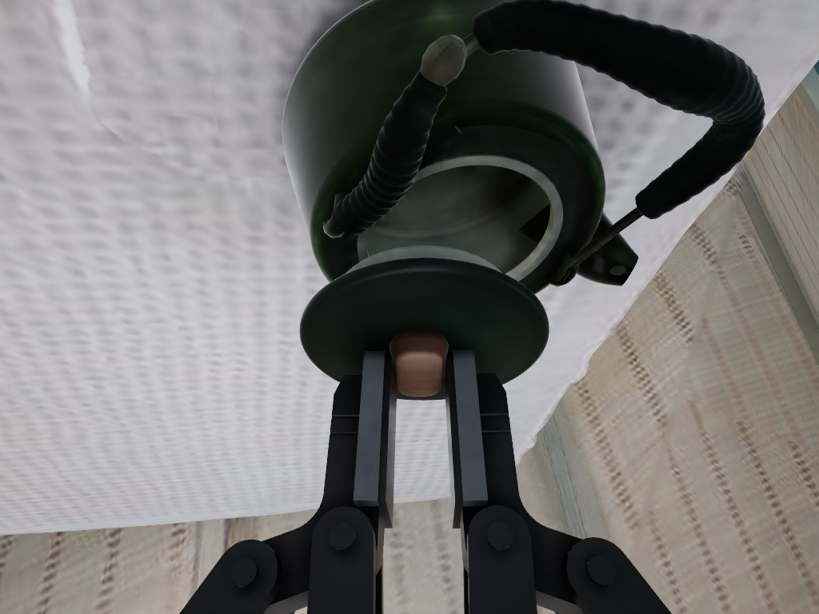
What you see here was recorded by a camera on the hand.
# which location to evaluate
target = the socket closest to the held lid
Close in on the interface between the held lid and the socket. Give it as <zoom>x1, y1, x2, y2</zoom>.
<zoom>190, 90, 640, 540</zoom>
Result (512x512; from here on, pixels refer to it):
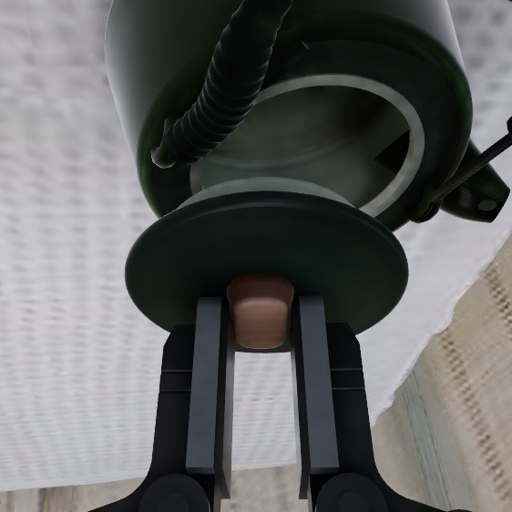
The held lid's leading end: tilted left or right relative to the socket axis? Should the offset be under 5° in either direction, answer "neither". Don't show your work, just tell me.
right
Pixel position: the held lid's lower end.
(265, 242)
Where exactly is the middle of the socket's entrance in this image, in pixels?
(308, 172)
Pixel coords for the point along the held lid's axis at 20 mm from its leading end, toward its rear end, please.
(266, 318)
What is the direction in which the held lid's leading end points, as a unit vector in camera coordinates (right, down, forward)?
[0.01, -0.81, 0.59]
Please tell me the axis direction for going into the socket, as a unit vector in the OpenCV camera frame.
[-0.14, -0.79, 0.60]
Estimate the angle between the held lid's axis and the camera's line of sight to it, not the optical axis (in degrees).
54°
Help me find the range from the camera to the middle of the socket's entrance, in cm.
16.0 cm
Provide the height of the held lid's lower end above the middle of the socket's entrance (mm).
20.1 mm
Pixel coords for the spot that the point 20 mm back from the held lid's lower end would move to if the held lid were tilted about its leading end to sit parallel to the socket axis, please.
(280, 316)
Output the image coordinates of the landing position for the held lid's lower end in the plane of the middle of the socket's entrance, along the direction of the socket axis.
(253, 180)
